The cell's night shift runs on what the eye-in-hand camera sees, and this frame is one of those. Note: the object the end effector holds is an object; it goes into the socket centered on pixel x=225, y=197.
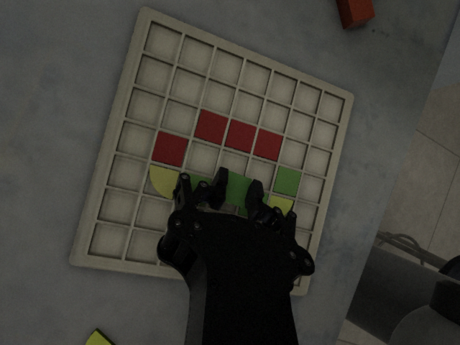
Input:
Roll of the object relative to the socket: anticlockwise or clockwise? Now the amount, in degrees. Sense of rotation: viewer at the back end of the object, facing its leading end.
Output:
Clockwise, 5°

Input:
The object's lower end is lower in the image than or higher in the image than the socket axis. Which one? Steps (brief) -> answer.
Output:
Leading end at [233, 188], socket at [225, 197]
Gap along the axis ≈ 20.2 mm
Pushed straight in, it lands at [227, 186]
Its miss has a component of 10.7 px toward the top of the picture
Scale that way ≈ 1.06 px/mm
Offset = 10.7 / 1.06 = 10.1 mm
Final answer: Higher
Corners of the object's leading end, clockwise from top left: [224, 169], [250, 179], [242, 207], [214, 198]
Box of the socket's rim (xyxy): [207, 180, 241, 214]
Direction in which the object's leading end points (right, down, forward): [-0.28, 0.09, 0.96]
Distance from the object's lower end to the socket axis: 10.4 mm
